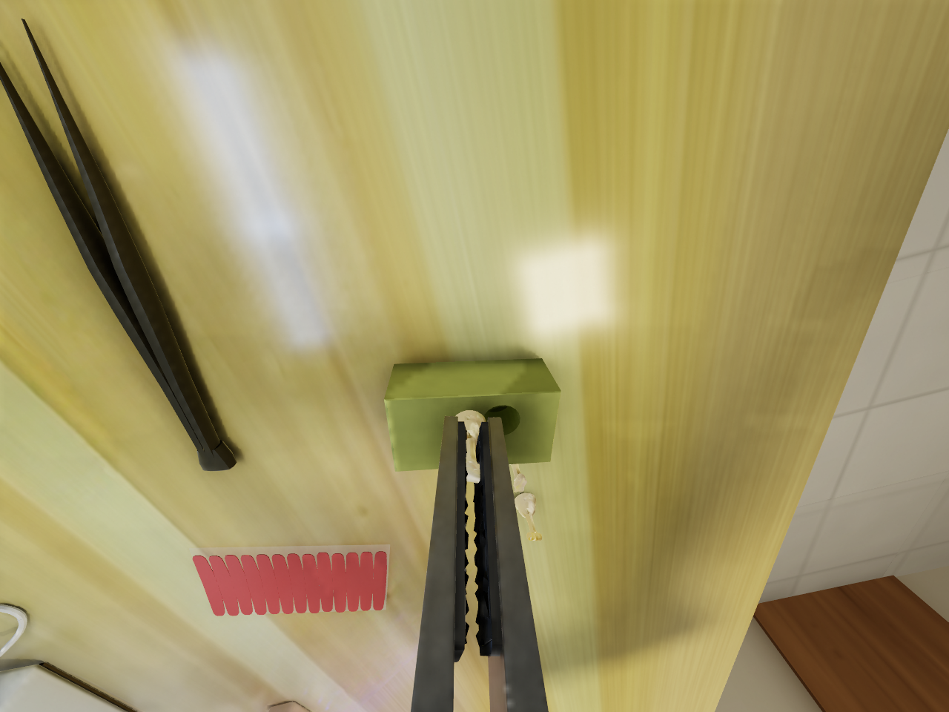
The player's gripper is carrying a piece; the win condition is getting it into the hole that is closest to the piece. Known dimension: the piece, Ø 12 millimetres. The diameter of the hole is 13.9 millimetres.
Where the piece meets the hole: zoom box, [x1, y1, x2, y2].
[390, 320, 580, 510]
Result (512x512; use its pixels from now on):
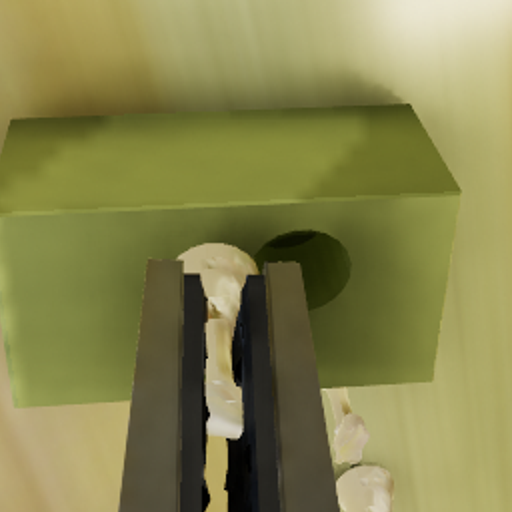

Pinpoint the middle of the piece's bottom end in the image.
(213, 281)

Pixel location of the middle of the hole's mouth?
(300, 272)

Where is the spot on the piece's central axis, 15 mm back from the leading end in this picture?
(218, 364)

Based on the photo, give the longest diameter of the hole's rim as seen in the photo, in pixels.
103

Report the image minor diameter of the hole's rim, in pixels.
80

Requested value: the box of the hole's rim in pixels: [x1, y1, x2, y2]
[248, 229, 351, 312]

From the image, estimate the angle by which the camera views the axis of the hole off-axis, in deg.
39.9

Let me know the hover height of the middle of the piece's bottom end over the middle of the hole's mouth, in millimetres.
4.1

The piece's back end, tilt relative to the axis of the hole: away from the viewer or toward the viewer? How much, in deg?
1.8° toward

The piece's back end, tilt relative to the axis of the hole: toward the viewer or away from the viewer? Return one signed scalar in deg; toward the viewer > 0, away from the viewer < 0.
1.8

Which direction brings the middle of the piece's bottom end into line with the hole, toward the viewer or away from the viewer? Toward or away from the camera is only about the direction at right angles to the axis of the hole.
away

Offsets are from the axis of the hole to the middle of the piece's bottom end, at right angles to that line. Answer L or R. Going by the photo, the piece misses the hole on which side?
L

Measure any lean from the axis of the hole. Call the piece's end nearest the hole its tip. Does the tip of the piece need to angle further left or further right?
Further left

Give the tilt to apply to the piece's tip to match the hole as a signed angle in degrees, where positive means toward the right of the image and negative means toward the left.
-1.6°
